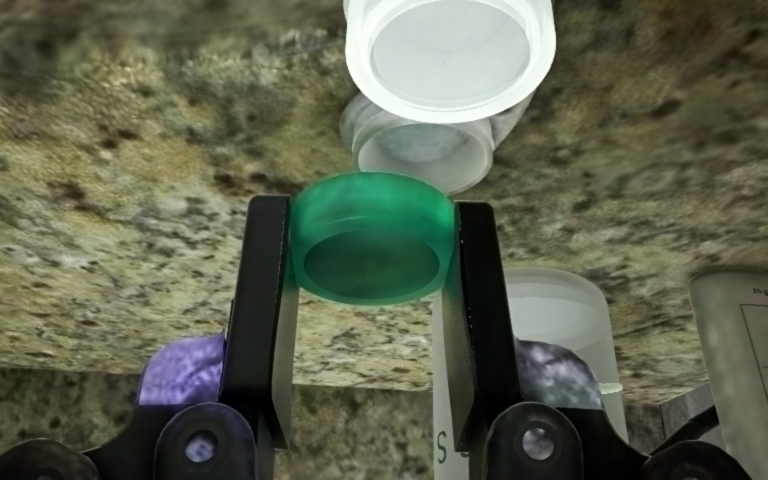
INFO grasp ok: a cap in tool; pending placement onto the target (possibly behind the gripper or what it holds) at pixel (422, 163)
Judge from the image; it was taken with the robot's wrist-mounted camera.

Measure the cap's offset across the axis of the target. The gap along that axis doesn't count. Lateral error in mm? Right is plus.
-9.2 mm

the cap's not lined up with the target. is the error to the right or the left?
to the left

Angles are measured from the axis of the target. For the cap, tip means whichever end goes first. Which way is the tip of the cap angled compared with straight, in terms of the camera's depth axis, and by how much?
Away from the camera, 6°

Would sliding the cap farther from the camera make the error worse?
No

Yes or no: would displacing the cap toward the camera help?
No

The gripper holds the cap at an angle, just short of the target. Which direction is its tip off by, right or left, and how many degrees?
Left, 2 degrees

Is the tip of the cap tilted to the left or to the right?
The tip is tilted to the left.
